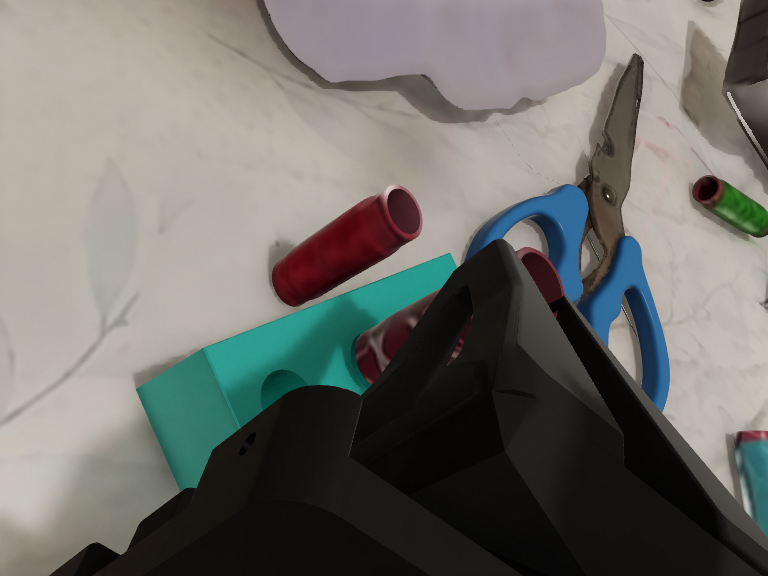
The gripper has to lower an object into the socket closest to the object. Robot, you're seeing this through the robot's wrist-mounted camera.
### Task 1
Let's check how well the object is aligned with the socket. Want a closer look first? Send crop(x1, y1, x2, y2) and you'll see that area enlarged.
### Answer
crop(320, 320, 440, 440)
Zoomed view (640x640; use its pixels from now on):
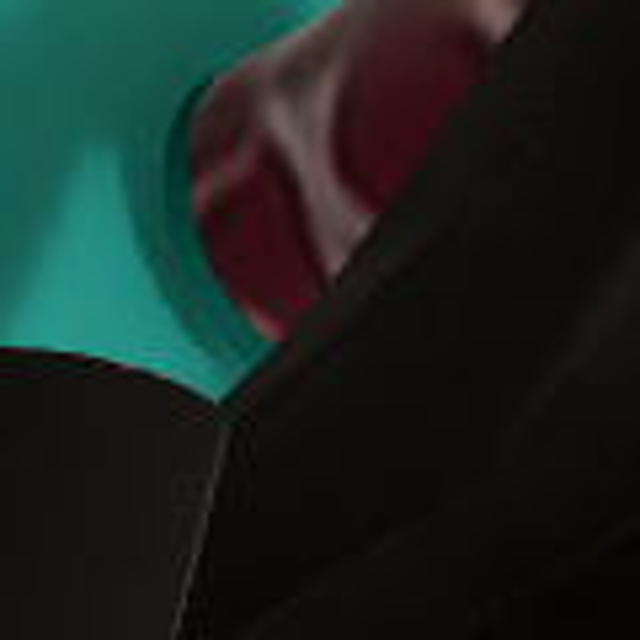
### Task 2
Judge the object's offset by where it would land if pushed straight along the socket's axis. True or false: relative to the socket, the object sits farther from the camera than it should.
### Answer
False
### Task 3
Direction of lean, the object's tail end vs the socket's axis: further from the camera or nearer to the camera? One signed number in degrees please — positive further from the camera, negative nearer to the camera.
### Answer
0
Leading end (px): [302, 219]
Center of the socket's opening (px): [296, 232]
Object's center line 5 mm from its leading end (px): [364, 189]
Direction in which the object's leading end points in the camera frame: [-0.58, 0.34, 0.74]
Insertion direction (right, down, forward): [-0.59, 0.32, 0.74]
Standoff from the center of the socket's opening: 3.9 mm
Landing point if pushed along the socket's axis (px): [253, 240]
